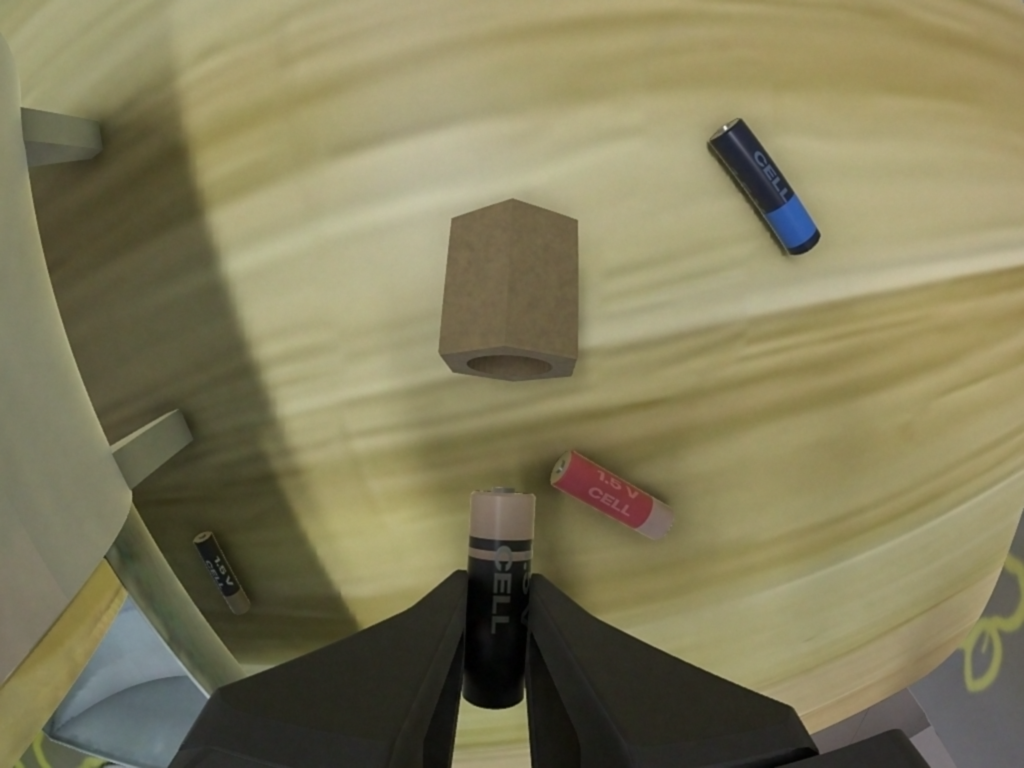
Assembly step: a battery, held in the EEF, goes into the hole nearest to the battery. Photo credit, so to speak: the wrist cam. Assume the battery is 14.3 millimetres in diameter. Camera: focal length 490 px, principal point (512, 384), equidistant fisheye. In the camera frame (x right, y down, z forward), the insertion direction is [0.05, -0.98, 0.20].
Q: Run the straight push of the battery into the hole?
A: Yes. It's lined up and straight, so slide it straight in.

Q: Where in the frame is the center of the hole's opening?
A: (509, 366)

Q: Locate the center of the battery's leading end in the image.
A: (503, 487)

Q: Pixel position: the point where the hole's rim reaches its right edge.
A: (552, 368)

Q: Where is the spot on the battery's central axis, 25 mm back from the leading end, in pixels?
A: (497, 597)

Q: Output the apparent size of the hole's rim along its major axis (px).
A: 86 px

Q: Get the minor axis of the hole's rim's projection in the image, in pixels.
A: 20 px

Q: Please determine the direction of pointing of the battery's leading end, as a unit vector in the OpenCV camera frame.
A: [0.05, -0.98, 0.20]

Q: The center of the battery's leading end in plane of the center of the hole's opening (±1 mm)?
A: no

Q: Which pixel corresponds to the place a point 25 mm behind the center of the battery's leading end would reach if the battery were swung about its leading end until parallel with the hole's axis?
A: (498, 597)

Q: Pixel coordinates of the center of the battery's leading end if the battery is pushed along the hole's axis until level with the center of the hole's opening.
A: (509, 366)

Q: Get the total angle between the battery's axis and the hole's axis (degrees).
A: 0°
